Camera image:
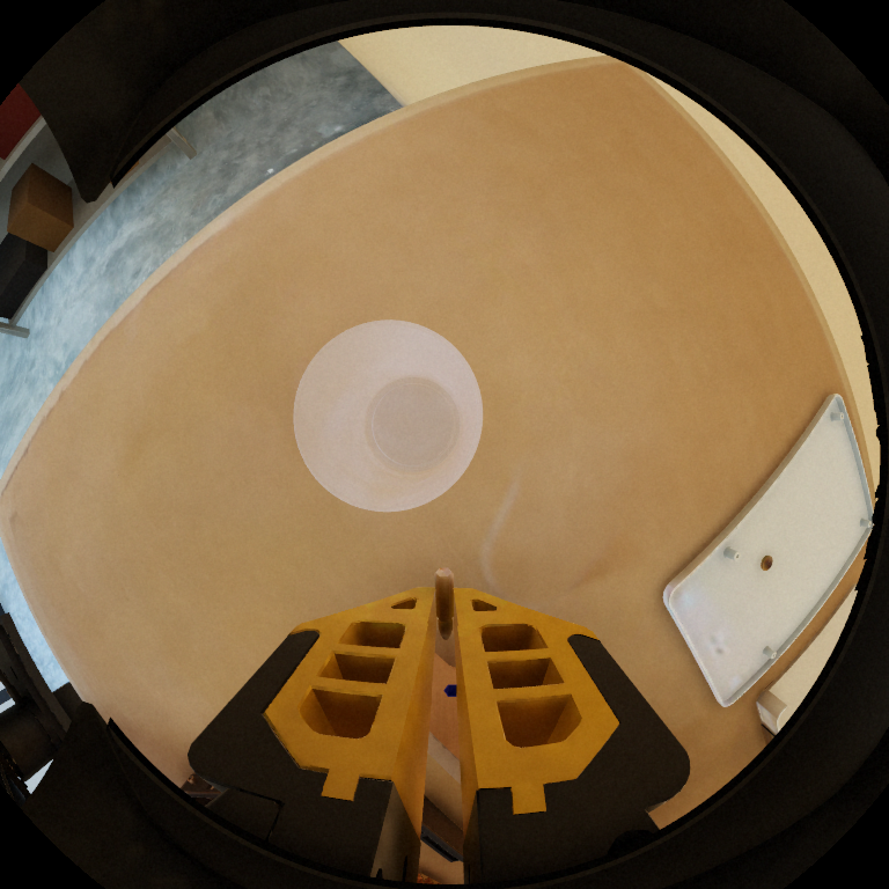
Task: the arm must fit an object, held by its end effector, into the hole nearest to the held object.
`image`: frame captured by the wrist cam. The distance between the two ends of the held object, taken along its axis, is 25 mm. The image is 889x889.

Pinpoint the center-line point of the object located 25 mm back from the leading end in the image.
(443, 572)

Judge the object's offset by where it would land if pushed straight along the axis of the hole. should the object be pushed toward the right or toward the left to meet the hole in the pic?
toward the right

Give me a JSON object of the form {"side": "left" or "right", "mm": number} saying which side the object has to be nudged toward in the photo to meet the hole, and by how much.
{"side": "right", "mm": 2}

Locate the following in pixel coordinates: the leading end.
(445, 637)

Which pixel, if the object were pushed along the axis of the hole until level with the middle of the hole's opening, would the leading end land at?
(445, 698)

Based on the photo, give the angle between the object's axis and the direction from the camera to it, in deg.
38 degrees

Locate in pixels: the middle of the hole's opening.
(452, 690)

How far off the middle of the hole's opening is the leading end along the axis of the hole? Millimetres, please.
34 mm

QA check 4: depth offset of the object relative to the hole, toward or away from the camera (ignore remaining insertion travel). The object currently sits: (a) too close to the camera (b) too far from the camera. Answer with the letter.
a

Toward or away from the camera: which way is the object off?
Toward the camera

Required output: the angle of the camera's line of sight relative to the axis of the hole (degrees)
31 degrees
